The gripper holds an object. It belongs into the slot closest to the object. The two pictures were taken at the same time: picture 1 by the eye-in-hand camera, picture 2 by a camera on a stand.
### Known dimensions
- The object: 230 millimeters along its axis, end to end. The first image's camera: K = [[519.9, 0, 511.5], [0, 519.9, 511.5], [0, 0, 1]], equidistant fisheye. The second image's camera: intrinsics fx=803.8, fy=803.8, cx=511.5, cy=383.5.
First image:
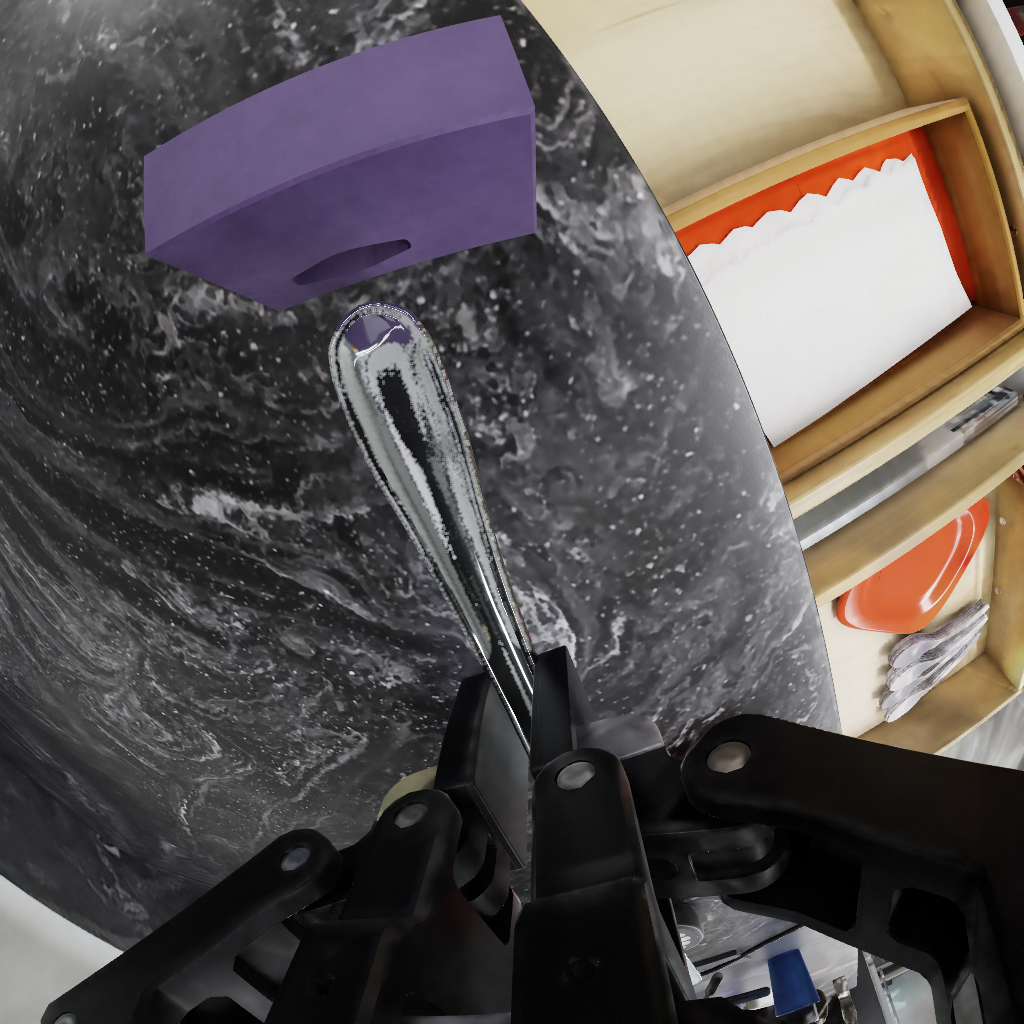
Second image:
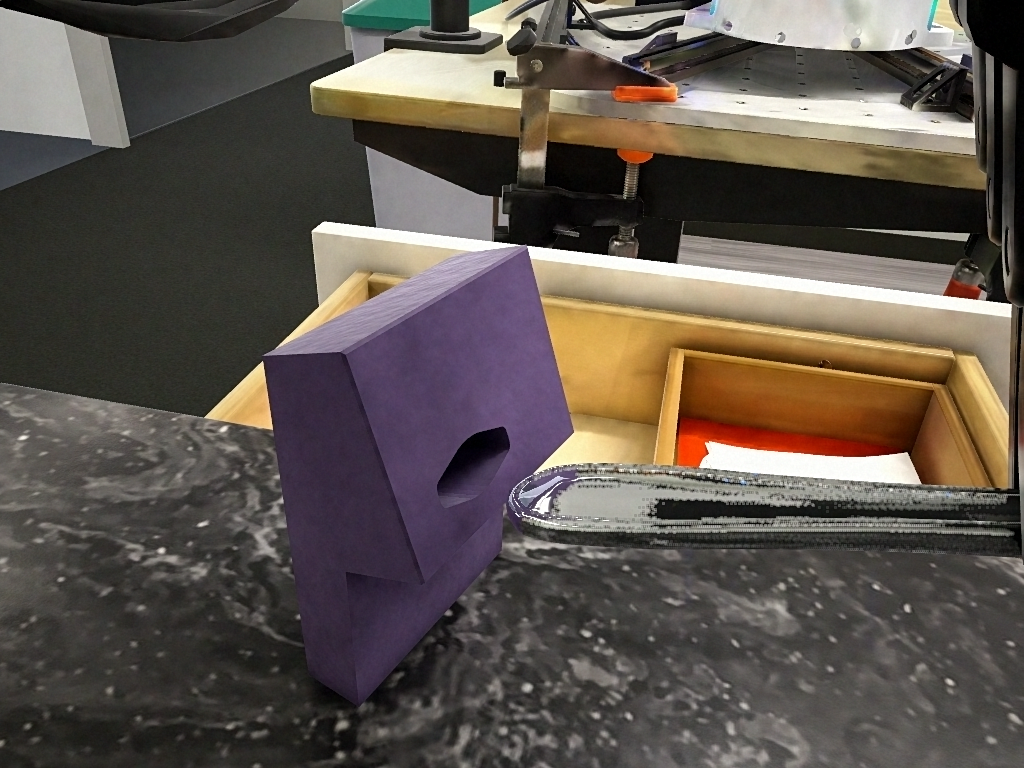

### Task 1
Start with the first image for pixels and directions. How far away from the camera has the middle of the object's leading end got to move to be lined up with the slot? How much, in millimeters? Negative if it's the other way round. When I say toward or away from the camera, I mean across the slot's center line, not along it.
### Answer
-6

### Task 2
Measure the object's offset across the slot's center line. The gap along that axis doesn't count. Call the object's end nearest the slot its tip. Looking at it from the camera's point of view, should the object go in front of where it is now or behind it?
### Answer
front

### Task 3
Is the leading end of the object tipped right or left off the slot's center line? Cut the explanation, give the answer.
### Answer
Left

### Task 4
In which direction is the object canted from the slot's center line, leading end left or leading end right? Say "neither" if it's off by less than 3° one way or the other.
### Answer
Left
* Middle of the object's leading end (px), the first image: [360, 306]
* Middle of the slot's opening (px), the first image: [350, 262]
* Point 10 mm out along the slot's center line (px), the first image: [360, 313]
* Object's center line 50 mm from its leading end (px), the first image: [463, 554]
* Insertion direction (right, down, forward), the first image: [-0.24, -0.96, -0.13]
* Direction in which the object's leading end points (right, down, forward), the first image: [-0.38, -0.91, -0.16]
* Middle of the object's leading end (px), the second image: [510, 498]
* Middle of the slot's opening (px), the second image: [475, 465]
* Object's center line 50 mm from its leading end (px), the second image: [815, 506]
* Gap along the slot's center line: 7 mm
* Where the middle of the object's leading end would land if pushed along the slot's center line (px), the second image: [479, 495]
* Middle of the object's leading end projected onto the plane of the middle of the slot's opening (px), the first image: [353, 273]

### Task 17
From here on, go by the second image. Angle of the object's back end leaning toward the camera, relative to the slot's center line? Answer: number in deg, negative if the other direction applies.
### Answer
-8

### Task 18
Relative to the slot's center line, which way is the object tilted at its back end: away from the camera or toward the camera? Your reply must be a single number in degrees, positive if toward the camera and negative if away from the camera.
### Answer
-8
